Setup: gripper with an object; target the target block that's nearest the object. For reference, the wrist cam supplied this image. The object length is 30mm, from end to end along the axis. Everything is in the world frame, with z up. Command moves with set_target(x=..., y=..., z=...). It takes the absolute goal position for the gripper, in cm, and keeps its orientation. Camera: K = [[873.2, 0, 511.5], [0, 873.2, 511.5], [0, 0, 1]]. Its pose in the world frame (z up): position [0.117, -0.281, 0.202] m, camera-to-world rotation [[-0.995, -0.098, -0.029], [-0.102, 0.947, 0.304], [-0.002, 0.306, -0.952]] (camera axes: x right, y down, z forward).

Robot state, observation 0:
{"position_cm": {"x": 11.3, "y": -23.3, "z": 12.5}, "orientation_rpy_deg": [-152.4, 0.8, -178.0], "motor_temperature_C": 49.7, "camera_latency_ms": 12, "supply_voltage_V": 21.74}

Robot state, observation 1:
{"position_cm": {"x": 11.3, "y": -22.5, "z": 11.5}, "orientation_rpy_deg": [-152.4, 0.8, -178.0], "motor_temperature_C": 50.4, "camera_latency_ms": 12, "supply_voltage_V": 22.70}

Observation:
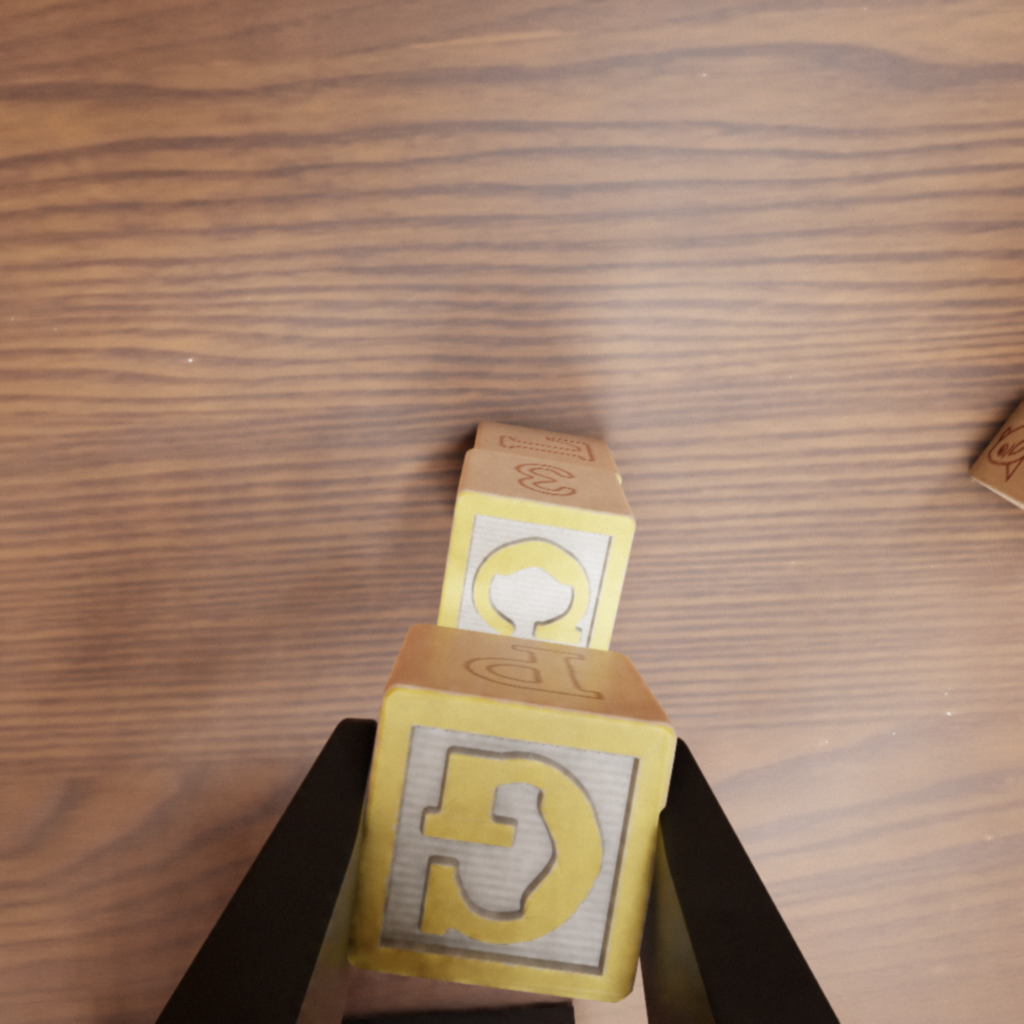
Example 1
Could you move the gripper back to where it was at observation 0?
set_target(x=11.3, y=-23.3, z=12.5)
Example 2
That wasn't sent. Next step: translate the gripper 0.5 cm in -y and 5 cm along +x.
set_target(x=16.3, y=-23.0, z=11.5)
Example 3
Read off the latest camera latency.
12 ms
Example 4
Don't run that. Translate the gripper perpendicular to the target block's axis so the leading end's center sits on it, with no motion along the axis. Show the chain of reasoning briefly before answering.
Now at {"x": 11.3, "y": -22.5, "z": 11.5}
Move by {"x": -0.4, "y": -0.9, "z": 0.0}
x: 11.3 - 0.4 = 10.9
y: -22.5 - 0.9 = -23.4
z: 11.5 + 0.0 = 11.5
Final answer: set_target(x=10.9, y=-23.4, z=11.5)
